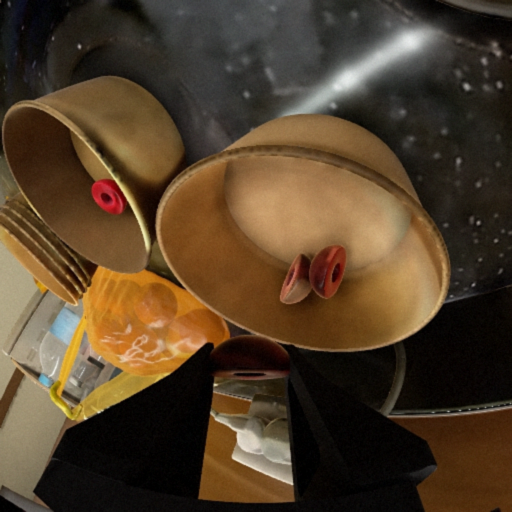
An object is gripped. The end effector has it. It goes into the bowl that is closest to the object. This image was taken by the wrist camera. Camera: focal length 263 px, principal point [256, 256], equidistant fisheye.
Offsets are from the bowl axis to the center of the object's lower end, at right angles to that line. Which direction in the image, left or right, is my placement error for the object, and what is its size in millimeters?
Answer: Left, 10.5 mm
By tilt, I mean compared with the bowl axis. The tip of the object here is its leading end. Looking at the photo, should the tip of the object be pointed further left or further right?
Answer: It should be pointed further right.
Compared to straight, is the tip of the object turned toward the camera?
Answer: Yes
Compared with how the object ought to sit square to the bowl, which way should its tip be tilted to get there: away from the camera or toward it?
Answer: Away from the camera
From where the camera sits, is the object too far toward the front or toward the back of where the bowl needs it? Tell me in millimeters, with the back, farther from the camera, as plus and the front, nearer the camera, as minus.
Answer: +1.5 mm
